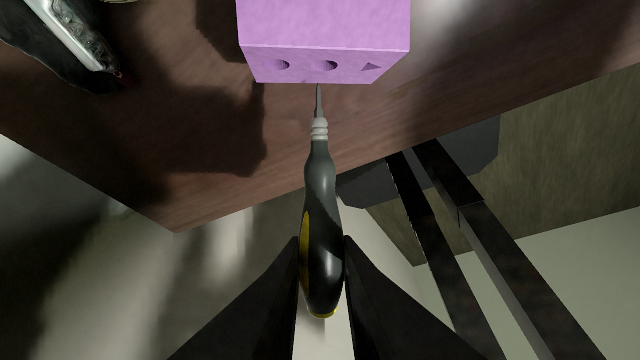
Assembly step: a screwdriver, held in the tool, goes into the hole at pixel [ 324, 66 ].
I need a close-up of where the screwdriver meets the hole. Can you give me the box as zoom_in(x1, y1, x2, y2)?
zoom_in(260, 50, 370, 160)
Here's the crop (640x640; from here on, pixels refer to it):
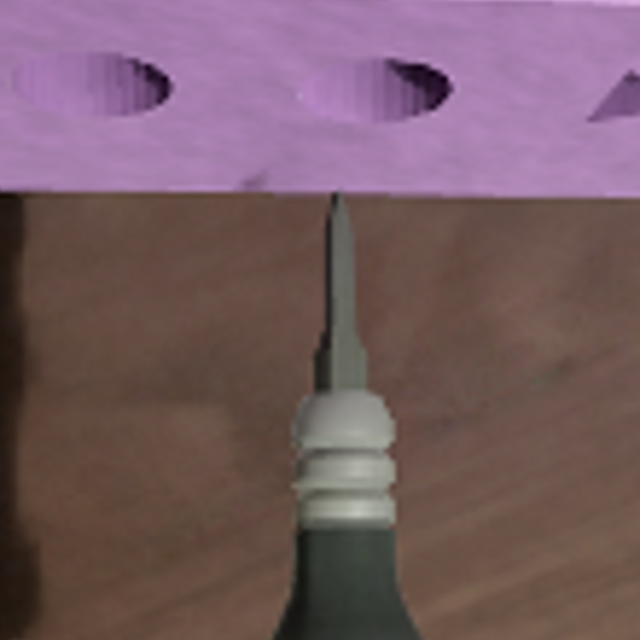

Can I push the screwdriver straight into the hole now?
Not yet. Shift the screwdriver 2.9 mm right and 7.0 mm to the near side. Then push it straight in.

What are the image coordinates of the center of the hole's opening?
(374,93)

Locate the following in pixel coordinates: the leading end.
(337,191)

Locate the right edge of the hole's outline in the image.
(452,90)

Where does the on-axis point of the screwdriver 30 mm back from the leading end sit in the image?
(345,596)

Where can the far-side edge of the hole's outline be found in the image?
(374,123)

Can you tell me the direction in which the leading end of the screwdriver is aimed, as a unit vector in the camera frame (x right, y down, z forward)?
[-0.02, -0.99, -0.13]

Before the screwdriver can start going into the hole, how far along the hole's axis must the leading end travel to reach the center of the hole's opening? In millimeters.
4.1 mm

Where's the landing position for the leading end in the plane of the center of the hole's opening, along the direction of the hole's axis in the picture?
(335,133)

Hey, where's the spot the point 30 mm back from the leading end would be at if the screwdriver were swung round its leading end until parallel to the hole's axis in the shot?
(350,595)

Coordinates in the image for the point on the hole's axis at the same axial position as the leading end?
(376,156)

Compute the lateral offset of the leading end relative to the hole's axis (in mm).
7.6 mm
